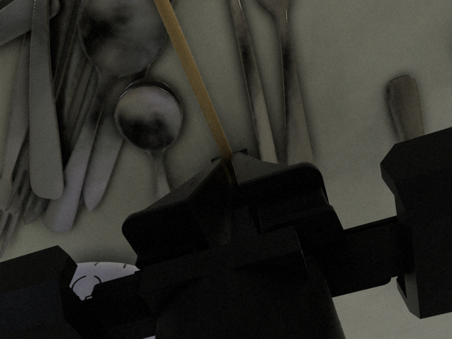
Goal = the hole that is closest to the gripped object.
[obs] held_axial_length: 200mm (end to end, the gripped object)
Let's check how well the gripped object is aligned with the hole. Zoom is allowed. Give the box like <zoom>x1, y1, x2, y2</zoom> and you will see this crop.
<zoom>200, 110, 300, 210</zoom>
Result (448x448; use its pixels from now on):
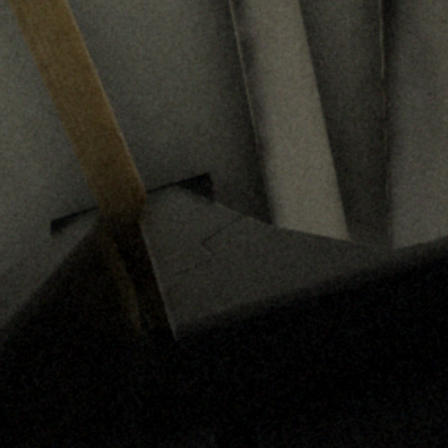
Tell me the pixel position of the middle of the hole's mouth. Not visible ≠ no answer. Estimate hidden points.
[175, 323]
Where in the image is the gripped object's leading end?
[170, 313]
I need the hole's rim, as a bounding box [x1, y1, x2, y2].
[144, 298, 206, 350]
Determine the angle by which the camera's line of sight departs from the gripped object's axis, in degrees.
51
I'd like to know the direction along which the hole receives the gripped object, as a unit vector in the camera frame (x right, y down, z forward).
[0.31, 0.80, 0.51]
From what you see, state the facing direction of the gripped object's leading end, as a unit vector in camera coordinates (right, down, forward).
[0.32, 0.73, 0.60]
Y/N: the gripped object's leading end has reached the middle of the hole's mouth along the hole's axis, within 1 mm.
yes
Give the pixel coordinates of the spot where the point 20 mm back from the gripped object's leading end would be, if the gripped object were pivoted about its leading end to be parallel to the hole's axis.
[122, 185]
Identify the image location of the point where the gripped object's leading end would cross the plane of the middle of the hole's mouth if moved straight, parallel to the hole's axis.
[172, 316]
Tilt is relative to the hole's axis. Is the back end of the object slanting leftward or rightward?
It slants leftward.
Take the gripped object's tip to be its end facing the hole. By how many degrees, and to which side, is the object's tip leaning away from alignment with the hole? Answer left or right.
2 degrees, right
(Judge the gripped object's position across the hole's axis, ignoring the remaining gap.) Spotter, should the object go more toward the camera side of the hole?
Yes
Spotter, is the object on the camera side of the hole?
No
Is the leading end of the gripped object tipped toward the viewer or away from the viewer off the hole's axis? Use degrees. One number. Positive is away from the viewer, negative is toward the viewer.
6
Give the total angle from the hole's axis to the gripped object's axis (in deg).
6
